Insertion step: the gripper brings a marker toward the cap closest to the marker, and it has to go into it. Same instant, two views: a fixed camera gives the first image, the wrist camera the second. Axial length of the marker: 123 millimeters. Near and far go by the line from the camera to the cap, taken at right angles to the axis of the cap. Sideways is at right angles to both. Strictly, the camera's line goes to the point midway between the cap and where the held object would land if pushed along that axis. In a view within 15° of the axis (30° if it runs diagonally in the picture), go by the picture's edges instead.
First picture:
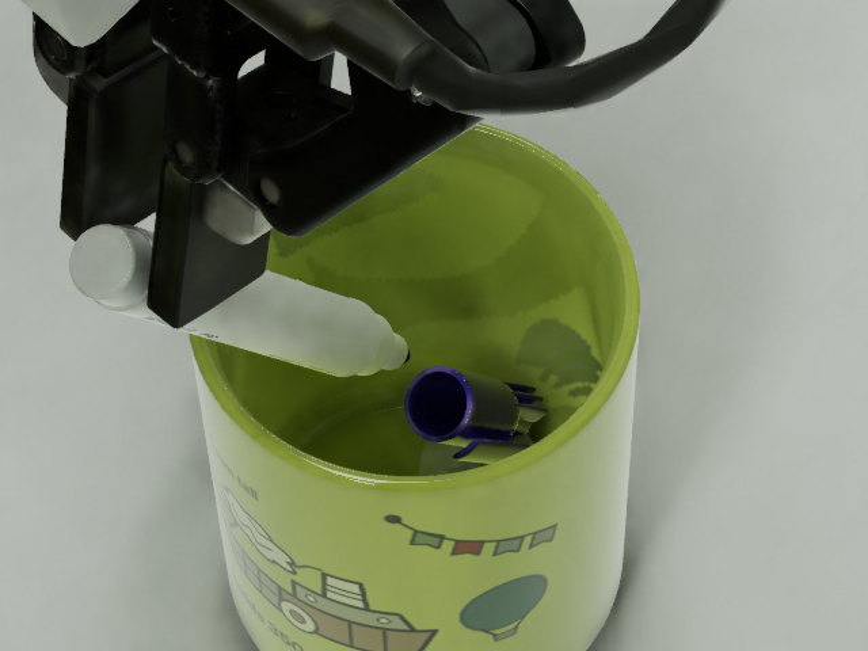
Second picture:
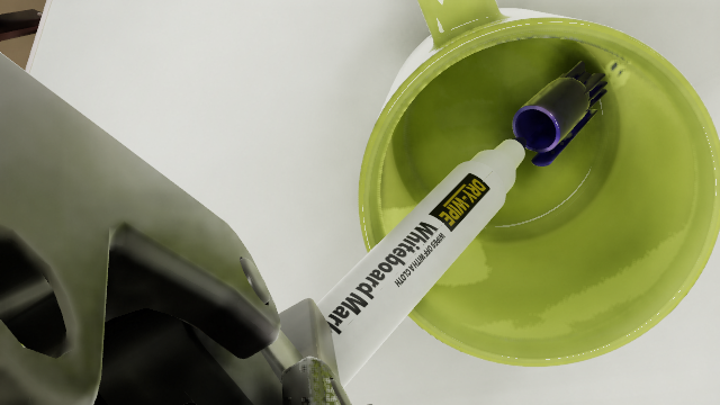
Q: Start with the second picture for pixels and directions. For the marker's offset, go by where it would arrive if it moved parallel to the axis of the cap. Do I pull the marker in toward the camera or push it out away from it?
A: Push it out away from the camera, 8.0 mm.

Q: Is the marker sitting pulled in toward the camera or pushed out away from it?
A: Pulled in toward the camera, 8.0 mm.

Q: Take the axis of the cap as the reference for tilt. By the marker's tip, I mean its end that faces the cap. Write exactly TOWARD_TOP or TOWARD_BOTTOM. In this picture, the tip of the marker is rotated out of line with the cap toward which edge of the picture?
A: TOWARD_TOP

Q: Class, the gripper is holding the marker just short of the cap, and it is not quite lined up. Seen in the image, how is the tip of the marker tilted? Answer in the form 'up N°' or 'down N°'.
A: up 2°

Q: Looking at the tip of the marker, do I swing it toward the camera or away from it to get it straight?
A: Toward

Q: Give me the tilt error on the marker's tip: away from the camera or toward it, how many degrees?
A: Away from the camera, 2°
